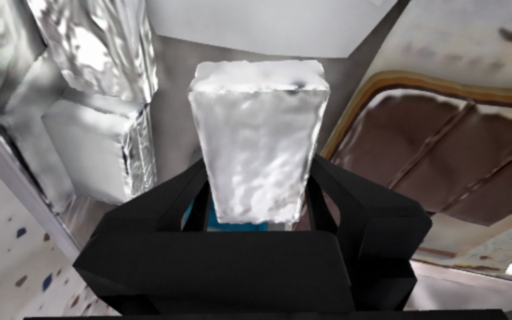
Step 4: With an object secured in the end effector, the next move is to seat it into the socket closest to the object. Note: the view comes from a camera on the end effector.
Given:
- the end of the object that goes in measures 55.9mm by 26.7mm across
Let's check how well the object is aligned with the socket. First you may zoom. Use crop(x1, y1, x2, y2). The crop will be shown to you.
crop(150, 20, 450, 320)
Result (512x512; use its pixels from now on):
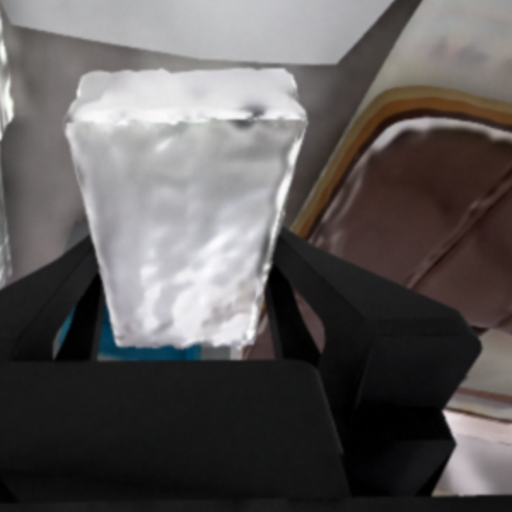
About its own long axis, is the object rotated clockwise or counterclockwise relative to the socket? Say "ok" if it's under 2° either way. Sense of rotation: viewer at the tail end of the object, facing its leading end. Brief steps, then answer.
Across its leading end, its midline runs from (119, 323) to (248, 324)
Matched to the socket, that would run from (120, 318) to (248, 330)
So it's rolled about 6° counterclockwise
Final answer: Counterclockwise
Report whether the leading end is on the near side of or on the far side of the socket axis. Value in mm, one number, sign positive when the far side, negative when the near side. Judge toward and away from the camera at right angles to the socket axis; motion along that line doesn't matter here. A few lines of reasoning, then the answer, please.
Leading end at (183, 324), socket at (134, 328)
Gap along the axis ≈ 24.6 mm
Pushed straight in, it lands at (173, 351)
Its miss has a component of 10.7 px to the near side
Scale that way ≈ 1.93 px/mm
Offset = 10.7 / 1.93 = 5.5 mm
Final answer: -5.5
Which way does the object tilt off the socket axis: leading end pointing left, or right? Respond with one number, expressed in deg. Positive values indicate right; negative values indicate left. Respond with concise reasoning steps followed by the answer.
Leading end at (183, 324)
50 mm back along its center line: (185, 244)
If it were straight, that would be at (213, 247)
The difference has a component of 28.1 px left
At about 3.0 px/mm, that's 28.1 / 3.0 = 9.4 mm
Its tail end leans asin(9.4 / 50) = 11° that way, so its leading end points right
Final answer: 11
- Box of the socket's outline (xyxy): [63, 291, 197, 369]
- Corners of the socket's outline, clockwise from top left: (80, 291), (197, 314), (192, 369), (63, 345)
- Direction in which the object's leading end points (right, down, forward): [0.00, 0.67, 0.74]
